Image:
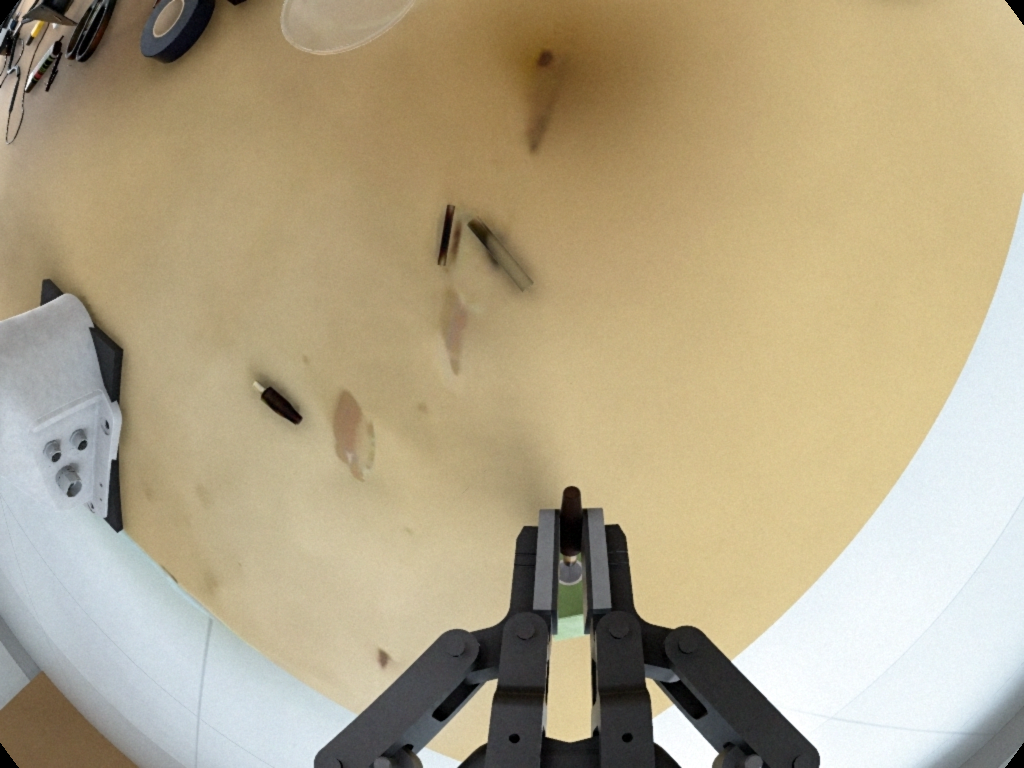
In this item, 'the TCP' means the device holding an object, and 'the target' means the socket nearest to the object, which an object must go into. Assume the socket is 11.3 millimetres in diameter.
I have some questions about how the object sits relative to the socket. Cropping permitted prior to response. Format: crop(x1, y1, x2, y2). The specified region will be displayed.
crop(460, 500, 630, 670)
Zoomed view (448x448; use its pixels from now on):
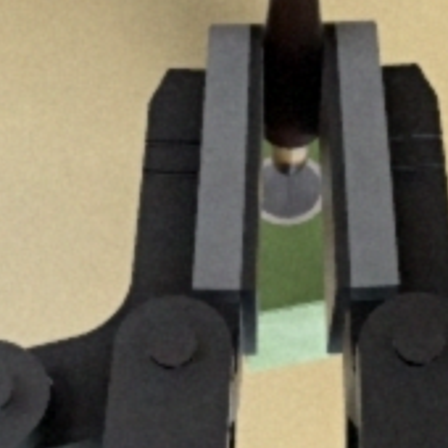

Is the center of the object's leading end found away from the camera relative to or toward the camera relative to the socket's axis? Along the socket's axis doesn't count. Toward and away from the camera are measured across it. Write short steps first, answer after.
Leading end at (289, 161), socket at (287, 188)
Gap along the axis ≈ 24.1 mm
Pushed straight in, it lands at (287, 230)
Its miss has a component of 41.7 px toward the camera
Scale that way ≈ 5.31 px/mm
Offset = 41.7 / 5.31 = 7.9 mm
Answer: Toward
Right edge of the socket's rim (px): (321, 188)
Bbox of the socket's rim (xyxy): [253, 159, 321, 218]
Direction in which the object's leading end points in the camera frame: [0.09, 0.80, 0.60]
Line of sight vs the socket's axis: 27°
